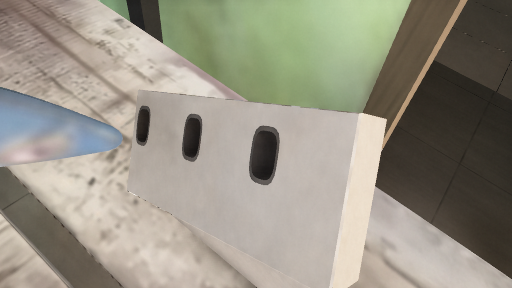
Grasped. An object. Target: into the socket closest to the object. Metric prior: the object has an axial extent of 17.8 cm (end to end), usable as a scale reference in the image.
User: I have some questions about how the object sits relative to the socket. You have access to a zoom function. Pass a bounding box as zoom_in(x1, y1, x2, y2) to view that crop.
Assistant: zoom_in(0, 10, 250, 260)
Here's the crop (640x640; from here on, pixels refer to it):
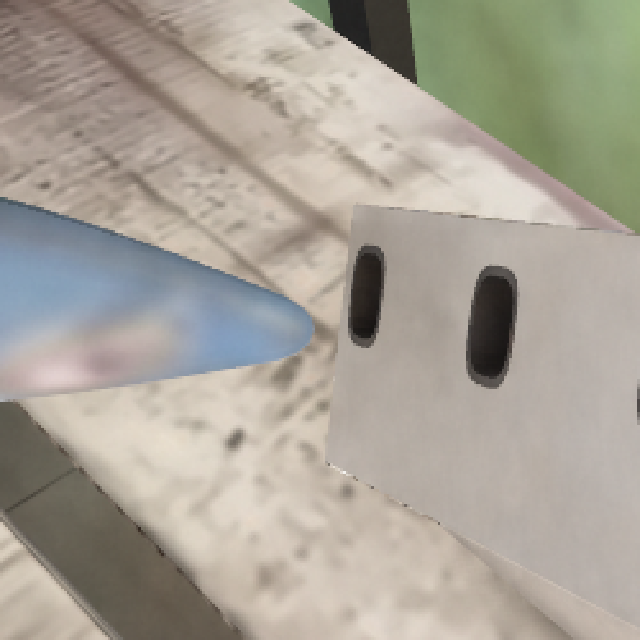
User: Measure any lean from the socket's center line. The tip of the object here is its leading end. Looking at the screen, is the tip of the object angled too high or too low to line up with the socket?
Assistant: Too low
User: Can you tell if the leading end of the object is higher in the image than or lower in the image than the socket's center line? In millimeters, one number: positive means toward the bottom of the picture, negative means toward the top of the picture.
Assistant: 1.6
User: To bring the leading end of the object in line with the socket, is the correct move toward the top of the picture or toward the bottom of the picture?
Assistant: Up
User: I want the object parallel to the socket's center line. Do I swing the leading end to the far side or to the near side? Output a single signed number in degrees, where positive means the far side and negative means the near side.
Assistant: -2
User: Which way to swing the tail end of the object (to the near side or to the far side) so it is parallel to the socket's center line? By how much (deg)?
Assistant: Far side, 2°
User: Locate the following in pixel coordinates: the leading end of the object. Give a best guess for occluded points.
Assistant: [311, 330]
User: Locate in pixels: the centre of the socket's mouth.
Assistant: [491, 326]
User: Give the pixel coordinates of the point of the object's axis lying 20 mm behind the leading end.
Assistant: [114, 311]
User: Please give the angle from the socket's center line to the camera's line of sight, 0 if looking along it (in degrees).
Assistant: 52°
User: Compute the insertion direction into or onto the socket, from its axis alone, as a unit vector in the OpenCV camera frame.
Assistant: [0.65, 0.03, 0.76]
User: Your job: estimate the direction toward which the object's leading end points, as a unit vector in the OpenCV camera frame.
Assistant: [0.63, 0.08, 0.77]
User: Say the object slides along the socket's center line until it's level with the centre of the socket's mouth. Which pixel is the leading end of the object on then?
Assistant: [488, 338]
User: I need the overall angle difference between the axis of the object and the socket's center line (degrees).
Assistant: 3°
